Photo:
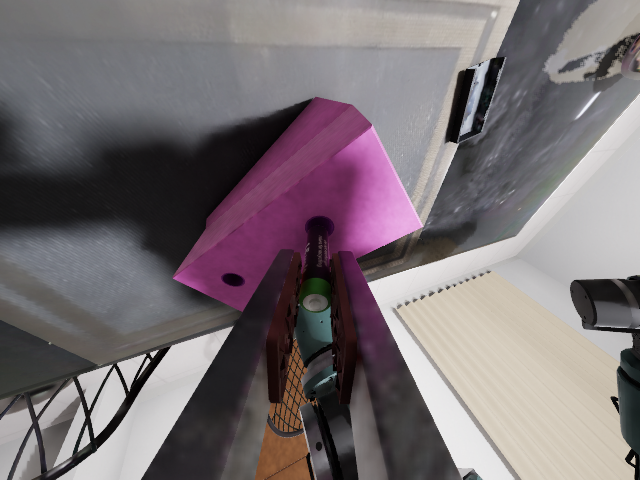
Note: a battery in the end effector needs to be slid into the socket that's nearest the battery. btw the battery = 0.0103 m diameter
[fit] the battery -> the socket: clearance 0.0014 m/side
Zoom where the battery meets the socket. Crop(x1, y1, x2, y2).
crop(260, 190, 380, 310)
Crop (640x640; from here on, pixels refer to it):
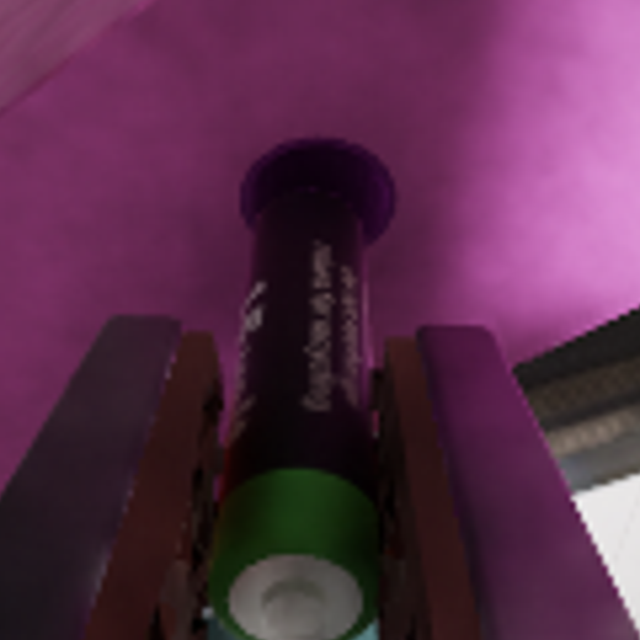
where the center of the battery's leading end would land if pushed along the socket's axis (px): (308, 215)
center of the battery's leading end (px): (308, 235)

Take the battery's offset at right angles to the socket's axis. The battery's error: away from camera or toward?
Away from the camera.
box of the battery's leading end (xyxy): [253, 185, 363, 281]

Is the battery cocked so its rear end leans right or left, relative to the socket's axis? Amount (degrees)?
1° left

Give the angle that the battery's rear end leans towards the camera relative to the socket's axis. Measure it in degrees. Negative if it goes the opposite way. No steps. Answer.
11
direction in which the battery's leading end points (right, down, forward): [0.01, -0.51, 0.86]
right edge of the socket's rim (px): (387, 201)
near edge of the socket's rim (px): (317, 144)
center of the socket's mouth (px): (318, 202)
